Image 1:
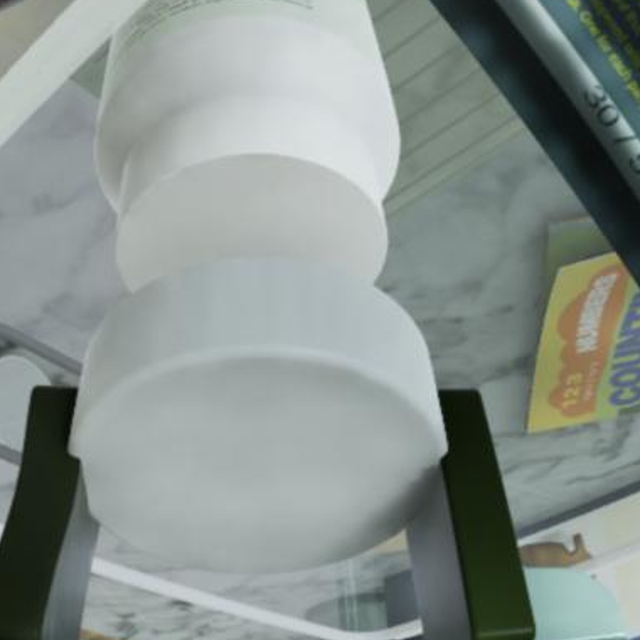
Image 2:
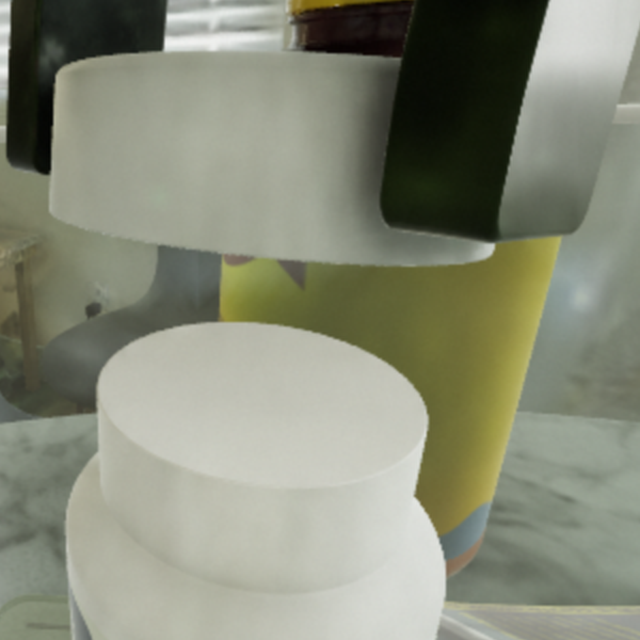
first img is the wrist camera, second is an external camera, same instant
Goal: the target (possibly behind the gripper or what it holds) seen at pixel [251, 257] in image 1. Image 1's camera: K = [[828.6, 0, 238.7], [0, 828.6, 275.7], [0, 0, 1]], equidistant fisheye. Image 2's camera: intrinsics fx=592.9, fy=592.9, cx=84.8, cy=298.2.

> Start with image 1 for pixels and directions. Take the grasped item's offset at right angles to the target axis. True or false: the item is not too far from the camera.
False
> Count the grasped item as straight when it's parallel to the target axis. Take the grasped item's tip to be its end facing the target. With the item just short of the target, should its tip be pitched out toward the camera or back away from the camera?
Out toward the camera
